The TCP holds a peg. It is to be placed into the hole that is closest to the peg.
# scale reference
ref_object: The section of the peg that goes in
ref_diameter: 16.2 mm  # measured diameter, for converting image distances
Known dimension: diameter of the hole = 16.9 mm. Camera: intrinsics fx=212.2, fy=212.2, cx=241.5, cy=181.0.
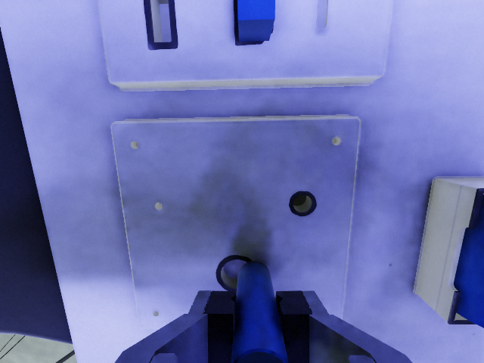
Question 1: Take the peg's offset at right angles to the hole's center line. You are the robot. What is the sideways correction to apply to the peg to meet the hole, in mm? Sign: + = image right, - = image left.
-8.5 mm
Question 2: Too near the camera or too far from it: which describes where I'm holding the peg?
Too near the camera.
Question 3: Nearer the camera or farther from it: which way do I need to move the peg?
Farther from it.
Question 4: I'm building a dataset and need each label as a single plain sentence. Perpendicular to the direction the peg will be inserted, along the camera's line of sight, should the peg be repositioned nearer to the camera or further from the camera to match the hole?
It should be repositioned further from the camera.
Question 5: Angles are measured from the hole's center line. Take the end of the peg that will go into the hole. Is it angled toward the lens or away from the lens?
Away from the lens
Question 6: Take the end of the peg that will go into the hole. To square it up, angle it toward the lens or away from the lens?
Toward the lens
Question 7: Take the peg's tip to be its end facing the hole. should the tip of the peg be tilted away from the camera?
no
